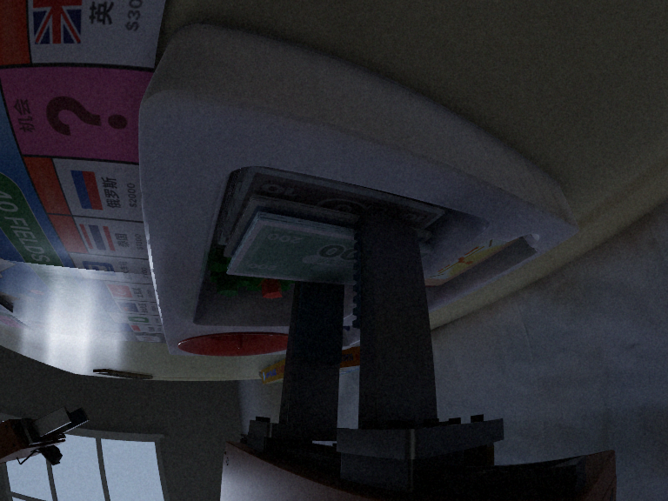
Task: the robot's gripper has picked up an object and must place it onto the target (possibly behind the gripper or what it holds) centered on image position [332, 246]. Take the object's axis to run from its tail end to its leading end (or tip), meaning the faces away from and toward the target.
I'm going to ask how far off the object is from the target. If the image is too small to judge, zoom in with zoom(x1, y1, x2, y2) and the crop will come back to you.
zoom(90, 30, 450, 390)
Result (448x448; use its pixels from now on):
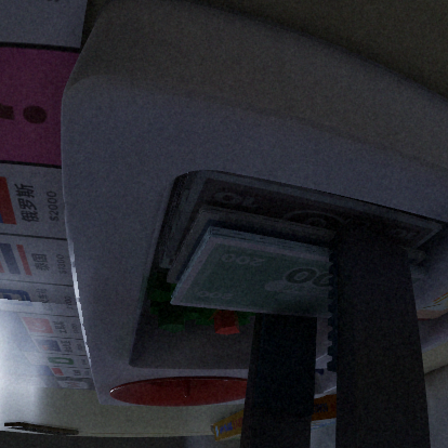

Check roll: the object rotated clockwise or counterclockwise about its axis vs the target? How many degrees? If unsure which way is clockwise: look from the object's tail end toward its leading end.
Clockwise, 1°

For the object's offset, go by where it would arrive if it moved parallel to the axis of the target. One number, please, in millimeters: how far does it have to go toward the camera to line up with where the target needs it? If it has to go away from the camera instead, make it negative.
+3.4 mm

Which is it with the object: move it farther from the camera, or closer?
Move it closer to the camera, 3.4 mm.

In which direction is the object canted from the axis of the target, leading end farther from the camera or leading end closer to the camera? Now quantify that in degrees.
Farther, 1°
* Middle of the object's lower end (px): [305, 281]
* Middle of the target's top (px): [302, 269]
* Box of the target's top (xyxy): [165, 210, 428, 303]
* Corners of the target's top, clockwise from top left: [201, 210], [428, 256], [358, 303], [165, 284]
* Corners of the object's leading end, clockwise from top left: [210, 224], [428, 268], [359, 313], [170, 295]
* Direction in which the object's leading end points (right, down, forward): [-0.16, -0.88, 0.46]
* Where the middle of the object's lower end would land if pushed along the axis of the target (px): [304, 273]
